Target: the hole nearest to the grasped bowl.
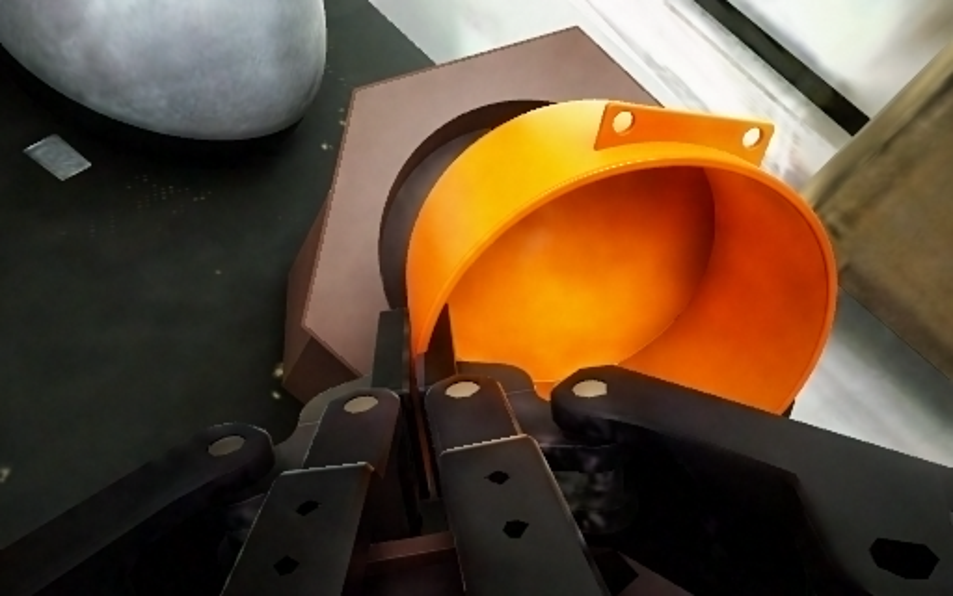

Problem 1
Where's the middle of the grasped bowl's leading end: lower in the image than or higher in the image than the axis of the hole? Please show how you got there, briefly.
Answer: Leading end at (566, 256), hole at (532, 251)
Gap along the axis ≈ 27.1 mm
Pushed straight in, it lands at (544, 266)
Its miss has a component of 15.1 px down in the image
Scale that way ≈ 3.53 px/mm
Offset = 15.1 / 3.53 = 4.3 mm
Final answer: lower

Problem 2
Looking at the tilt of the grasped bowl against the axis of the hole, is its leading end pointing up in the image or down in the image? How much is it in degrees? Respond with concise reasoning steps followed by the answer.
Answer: Leading end at (566, 256)
30 mm back along its center line: (608, 326)
If it were straight, that would be at (601, 241)
The difference has a component of 83.4 px down in the image
At about 4.87 px/mm, that's 83.4 / 4.87 = 17.1 mm
Its rear end leans asin(17.1 / 30) = 35° that way, so its leading end points up in the image
Final answer: up, 35 degrees

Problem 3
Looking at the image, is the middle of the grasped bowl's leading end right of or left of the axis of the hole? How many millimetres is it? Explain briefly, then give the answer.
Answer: Leading end at (566, 256), hole at (532, 251)
Gap along the axis ≈ 27.1 mm
Pushed straight in, it lands at (544, 266)
Its miss has a component of 12.2 px right
Scale that way ≈ 3.49 px/mm
Offset = 12.2 / 3.49 = 3.5 mm
Final answer: right, 3.5 mm

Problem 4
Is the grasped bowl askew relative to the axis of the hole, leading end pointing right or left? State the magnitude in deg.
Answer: left, 6 degrees
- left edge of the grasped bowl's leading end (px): (410, 262)
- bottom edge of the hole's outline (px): (532, 405)
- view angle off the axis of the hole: 12 degrees
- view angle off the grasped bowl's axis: 35 degrees
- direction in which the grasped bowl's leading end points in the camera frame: [-0.18, -0.54, 0.82]
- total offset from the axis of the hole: 5.5 mm
